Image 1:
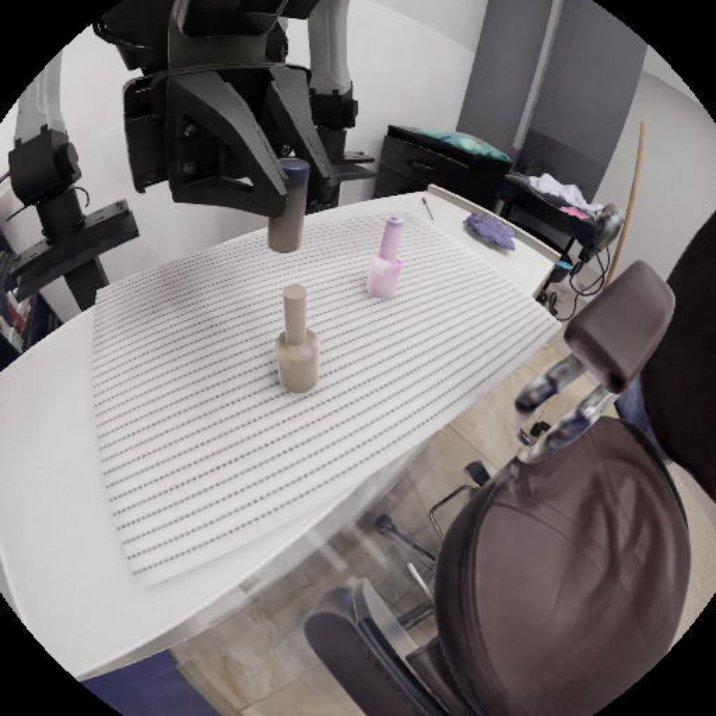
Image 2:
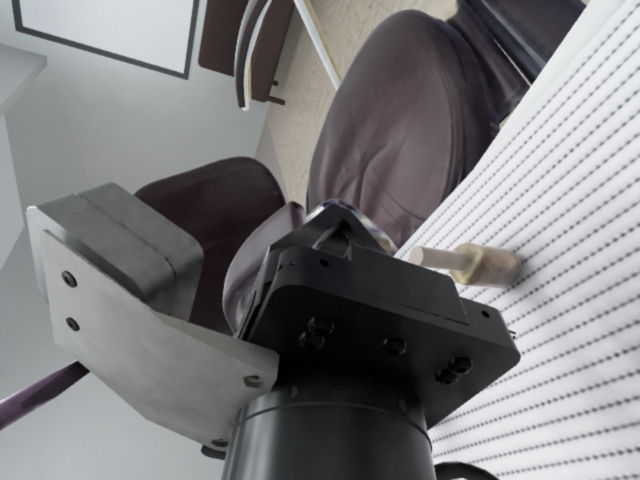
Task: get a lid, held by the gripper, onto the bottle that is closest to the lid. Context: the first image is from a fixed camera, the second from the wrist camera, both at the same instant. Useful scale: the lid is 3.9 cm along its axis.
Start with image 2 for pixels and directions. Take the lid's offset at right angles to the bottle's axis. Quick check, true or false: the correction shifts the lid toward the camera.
False
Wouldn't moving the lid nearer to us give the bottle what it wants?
No
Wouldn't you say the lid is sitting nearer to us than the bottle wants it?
Yes
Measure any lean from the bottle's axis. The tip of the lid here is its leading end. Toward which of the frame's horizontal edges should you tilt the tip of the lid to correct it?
Toward the top edge
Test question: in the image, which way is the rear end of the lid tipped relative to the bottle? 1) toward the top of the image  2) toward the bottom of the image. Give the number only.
1
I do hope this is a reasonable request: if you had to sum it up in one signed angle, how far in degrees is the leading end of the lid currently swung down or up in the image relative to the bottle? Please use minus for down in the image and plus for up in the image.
-5°
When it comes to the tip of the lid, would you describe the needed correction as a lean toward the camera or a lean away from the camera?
Away
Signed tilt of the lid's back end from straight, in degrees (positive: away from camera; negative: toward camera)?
+5°
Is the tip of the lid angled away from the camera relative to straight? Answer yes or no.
no
